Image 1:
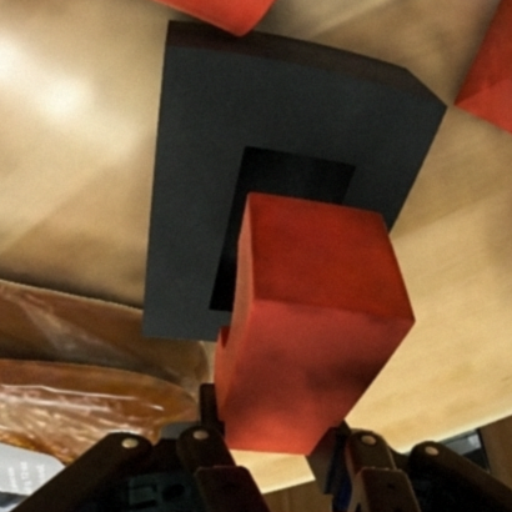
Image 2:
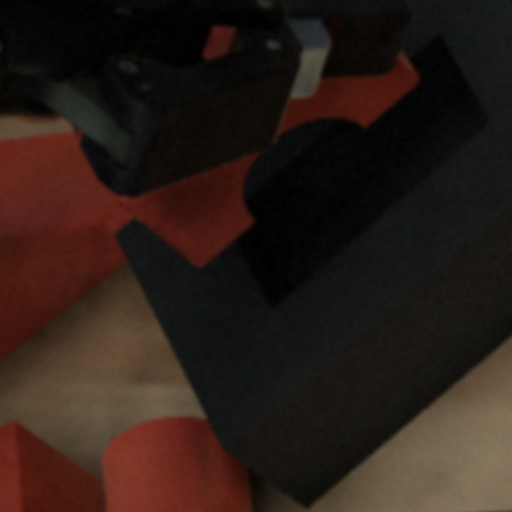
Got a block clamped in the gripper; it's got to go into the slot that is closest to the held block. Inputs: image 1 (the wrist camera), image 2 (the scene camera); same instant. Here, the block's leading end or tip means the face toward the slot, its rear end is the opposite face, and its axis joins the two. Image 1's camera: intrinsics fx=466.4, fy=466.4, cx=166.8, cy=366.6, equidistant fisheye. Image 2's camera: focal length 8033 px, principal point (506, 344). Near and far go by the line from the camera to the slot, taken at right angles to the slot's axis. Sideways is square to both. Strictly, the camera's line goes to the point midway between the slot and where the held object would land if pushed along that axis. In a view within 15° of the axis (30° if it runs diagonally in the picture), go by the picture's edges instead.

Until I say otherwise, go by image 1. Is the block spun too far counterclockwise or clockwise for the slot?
Counterclockwise
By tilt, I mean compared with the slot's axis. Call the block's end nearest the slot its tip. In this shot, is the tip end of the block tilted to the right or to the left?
It's tilted to the right.
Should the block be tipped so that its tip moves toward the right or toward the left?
Its tip should move toward the left.
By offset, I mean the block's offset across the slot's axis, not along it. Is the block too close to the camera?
Yes.
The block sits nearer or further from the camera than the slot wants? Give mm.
Nearer, 3.2 mm.
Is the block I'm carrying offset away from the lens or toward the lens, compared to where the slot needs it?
It's offset toward the lens.
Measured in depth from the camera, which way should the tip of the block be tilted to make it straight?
Away from the camera
